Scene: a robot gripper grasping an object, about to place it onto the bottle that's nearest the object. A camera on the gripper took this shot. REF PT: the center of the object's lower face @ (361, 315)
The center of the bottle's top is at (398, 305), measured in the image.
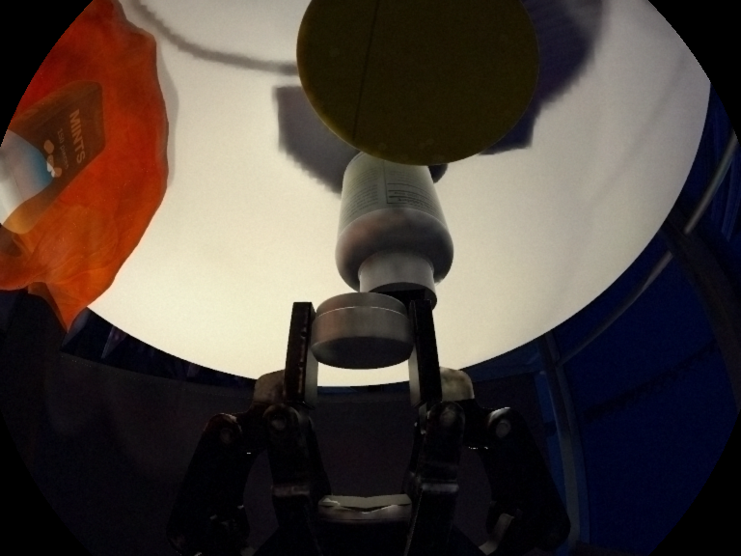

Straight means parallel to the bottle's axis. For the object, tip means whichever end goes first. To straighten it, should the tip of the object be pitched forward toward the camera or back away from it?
The tip should be pitched back away from the camera.
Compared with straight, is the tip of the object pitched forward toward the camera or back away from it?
The tip is pitched forward toward the camera.
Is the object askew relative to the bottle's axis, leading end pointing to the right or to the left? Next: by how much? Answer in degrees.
left, 1°
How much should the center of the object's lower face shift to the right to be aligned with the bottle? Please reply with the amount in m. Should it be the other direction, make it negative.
0.015
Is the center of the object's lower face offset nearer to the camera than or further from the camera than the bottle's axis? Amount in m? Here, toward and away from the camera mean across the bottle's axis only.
nearer, 0.001 m
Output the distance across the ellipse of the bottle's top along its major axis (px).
78 px
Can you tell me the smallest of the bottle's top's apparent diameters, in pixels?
41 px
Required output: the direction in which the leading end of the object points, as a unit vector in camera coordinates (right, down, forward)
[-0.03, -0.82, 0.57]
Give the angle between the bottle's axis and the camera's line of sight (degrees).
59°
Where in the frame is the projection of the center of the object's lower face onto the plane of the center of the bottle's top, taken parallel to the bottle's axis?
(361, 305)
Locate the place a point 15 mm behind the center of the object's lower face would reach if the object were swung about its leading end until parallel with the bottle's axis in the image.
(361, 350)
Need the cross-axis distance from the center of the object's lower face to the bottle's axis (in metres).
0.015 m
